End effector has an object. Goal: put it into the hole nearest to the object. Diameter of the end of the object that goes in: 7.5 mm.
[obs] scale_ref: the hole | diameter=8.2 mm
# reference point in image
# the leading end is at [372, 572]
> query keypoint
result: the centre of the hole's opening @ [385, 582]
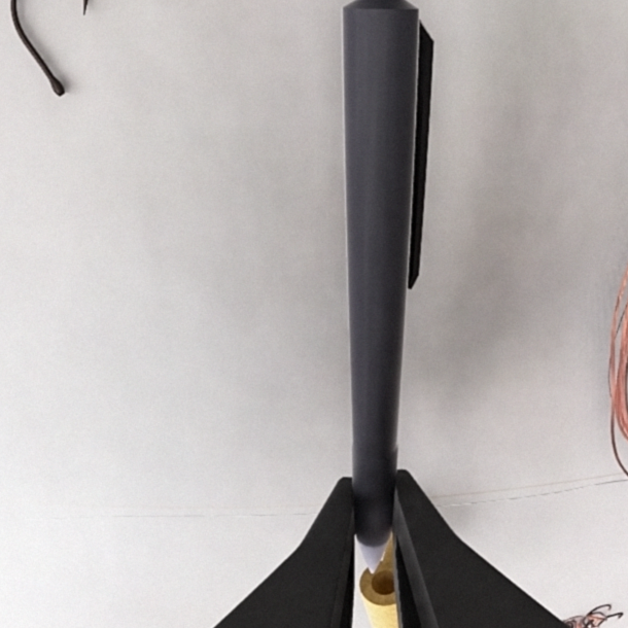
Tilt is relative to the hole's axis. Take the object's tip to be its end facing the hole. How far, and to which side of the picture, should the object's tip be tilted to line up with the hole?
6.3° to the right
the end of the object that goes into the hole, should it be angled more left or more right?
right
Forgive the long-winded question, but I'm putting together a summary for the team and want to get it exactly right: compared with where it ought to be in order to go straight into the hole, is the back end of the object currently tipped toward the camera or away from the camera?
Toward
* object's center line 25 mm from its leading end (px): [373, 531]
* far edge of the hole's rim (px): [382, 570]
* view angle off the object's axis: 23.6 deg
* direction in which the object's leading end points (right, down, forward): [-0.01, 0.75, 0.67]
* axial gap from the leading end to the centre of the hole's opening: 8.9 mm
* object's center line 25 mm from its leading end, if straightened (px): [361, 529]
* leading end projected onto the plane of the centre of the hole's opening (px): [375, 584]
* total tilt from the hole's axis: 6.9 deg
